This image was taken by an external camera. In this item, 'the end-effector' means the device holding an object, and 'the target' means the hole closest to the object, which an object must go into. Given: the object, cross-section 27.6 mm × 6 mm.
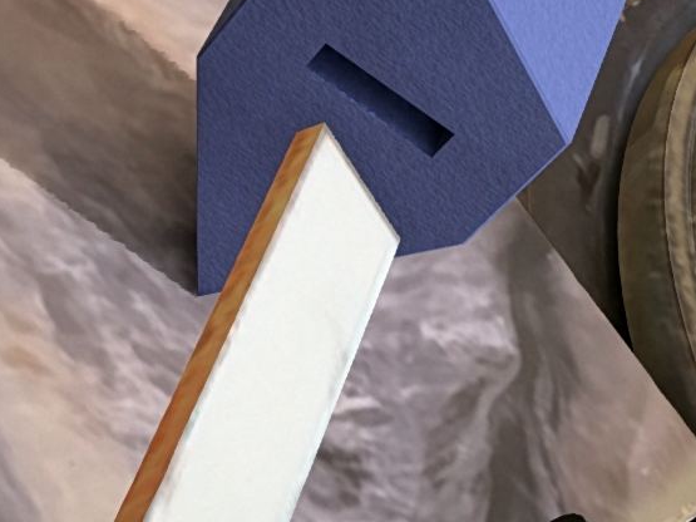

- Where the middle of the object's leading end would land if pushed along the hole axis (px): [394, 91]
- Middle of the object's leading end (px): [349, 185]
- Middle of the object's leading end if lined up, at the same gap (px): [334, 194]

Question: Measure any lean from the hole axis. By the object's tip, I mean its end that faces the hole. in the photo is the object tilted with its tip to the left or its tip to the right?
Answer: left

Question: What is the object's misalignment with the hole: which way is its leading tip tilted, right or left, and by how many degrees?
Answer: Left, 1.6 degrees
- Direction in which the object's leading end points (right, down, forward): [0.26, -0.60, 0.76]
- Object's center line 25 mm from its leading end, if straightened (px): [304, 278]
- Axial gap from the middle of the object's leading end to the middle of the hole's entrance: 27 mm

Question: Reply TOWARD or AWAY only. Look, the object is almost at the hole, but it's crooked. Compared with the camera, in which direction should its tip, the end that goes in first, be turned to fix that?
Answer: TOWARD

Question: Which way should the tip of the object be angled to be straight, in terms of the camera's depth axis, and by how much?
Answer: Toward the camera, 4.1°

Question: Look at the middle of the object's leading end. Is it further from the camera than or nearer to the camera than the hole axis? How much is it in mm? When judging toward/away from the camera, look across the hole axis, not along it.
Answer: 4 mm nearer

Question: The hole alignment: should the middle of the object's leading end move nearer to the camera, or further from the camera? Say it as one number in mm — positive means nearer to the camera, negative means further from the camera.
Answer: -4

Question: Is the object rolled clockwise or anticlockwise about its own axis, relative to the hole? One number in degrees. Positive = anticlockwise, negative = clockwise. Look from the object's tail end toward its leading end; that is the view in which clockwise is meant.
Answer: -26.7

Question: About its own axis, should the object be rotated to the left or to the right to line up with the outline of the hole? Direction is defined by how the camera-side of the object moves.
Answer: Left
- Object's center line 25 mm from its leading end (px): [311, 273]

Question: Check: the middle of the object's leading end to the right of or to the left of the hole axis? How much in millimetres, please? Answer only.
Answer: 2 mm right

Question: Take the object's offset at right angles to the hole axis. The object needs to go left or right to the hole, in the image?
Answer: Left
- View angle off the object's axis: 41.1°
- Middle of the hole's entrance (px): [379, 101]
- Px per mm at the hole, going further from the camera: 3.9
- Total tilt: 4.4°
